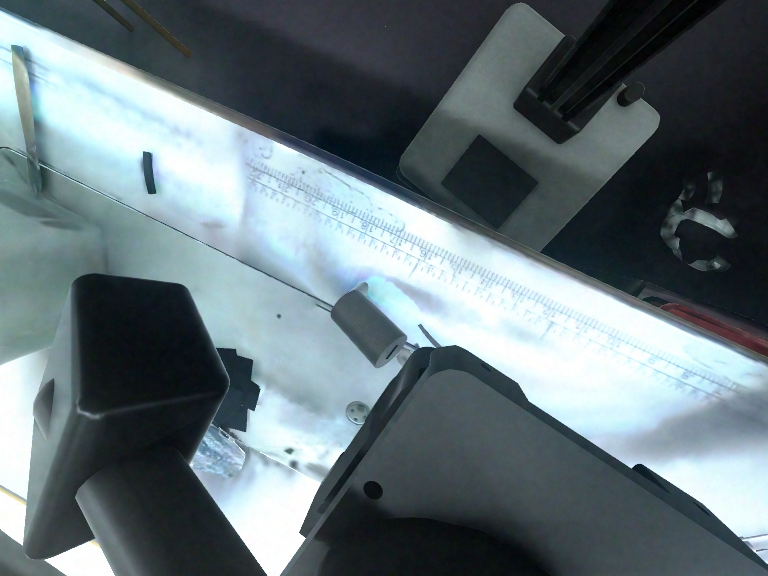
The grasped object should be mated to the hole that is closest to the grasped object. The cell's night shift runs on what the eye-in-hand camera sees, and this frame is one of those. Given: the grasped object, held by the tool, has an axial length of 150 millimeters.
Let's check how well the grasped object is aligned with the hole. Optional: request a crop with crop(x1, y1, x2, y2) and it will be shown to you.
crop(340, 290, 440, 390)
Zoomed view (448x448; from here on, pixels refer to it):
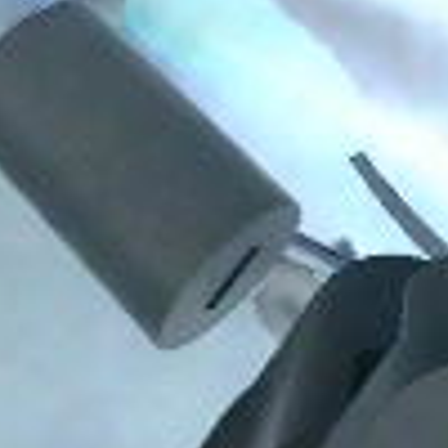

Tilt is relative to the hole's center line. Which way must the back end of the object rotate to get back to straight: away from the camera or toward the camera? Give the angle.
Away from the camera, 6°

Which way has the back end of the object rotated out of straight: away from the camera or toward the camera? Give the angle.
Toward the camera, 6°

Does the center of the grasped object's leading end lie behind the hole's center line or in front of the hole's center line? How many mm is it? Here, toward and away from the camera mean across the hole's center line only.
Unclear from this view: somewhere between 4 mm in front and 7 mm behind. I'd look again from closer, or from another side.

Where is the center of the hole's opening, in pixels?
(232, 278)

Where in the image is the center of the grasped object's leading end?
(267, 278)

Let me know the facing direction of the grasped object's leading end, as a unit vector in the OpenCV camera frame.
[-0.66, -0.54, 0.52]

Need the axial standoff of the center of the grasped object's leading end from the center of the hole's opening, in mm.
4 mm

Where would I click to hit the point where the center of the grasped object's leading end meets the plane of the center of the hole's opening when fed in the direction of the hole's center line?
(249, 260)

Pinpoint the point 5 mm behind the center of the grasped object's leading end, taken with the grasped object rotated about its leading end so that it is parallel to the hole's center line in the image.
(292, 304)

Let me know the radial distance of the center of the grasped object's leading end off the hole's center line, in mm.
4 mm
